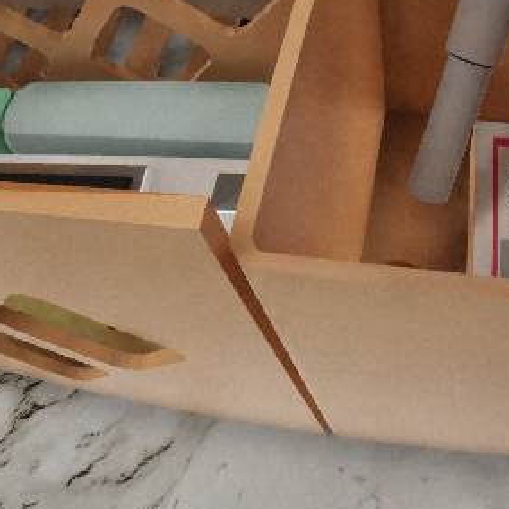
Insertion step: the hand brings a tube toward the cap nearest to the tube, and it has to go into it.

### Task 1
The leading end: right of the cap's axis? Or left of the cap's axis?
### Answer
left
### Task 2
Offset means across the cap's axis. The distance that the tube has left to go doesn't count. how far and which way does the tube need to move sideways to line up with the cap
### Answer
1.1 mm right
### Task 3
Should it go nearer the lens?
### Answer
Yes
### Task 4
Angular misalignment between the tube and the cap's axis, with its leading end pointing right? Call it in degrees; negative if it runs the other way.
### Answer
-2.4
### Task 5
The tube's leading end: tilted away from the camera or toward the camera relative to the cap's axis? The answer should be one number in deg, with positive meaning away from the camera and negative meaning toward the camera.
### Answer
8.8
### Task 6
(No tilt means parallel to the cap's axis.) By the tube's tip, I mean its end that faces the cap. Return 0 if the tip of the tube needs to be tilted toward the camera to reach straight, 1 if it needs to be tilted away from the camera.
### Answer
0
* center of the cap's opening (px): (409, 271)
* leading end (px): (427, 193)
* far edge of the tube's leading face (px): (429, 185)
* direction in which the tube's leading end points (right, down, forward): [-0.22, 0.84, 0.49]
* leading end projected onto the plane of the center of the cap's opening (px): (405, 264)
